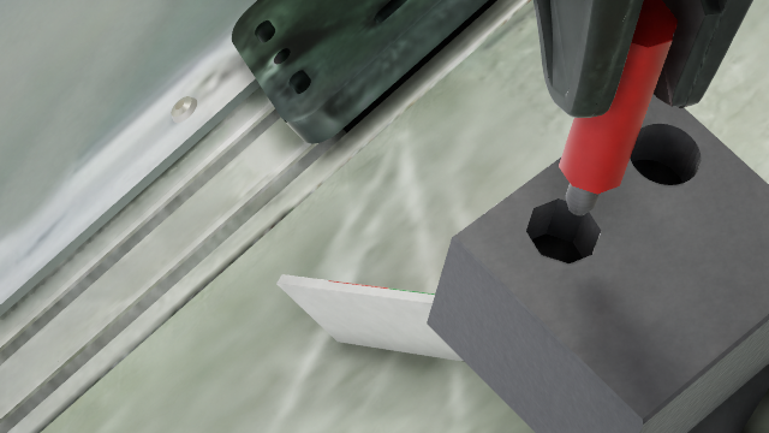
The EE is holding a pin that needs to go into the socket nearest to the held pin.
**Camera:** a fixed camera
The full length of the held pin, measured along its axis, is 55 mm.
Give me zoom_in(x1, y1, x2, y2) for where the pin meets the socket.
zoom_in(420, 40, 720, 340)
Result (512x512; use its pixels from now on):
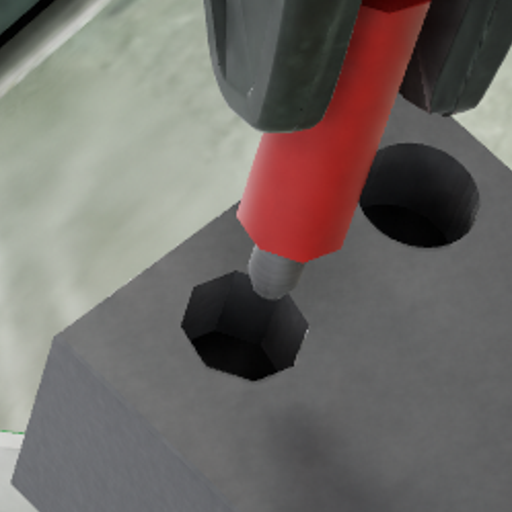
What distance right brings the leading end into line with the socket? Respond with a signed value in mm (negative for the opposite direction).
-1.0
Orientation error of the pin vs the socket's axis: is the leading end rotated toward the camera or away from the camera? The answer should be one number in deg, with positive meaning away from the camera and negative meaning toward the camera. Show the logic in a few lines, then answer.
If it were straight, the pin would be seen about 35° from end-on
It's seen about 39° from end-on
Its rear end leans 39 - 35 = 4° away from the camera, so its leading end points toward the camera
So: -4
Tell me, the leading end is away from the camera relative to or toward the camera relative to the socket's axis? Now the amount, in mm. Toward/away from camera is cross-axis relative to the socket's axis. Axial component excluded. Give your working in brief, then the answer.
Leading end at (269, 287), socket at (245, 325)
Gap along the axis ≈ 10.4 mm
Pushed straight in, it lands at (250, 336)
Its miss has a component of 8.1 px toward the camera
Scale that way ≈ 7.19 px/mm
Offset = 8.1 / 7.19 = 1.1 mm
So: 1.1 mm toward
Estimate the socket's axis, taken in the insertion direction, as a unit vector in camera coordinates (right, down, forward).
[-0.13, 0.53, 0.84]
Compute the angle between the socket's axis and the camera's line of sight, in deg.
34
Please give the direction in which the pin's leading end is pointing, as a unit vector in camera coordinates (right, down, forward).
[-0.13, 0.59, 0.80]
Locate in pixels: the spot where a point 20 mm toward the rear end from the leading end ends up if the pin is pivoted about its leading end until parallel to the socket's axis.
(306, 188)
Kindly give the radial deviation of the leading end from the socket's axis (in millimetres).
1.5
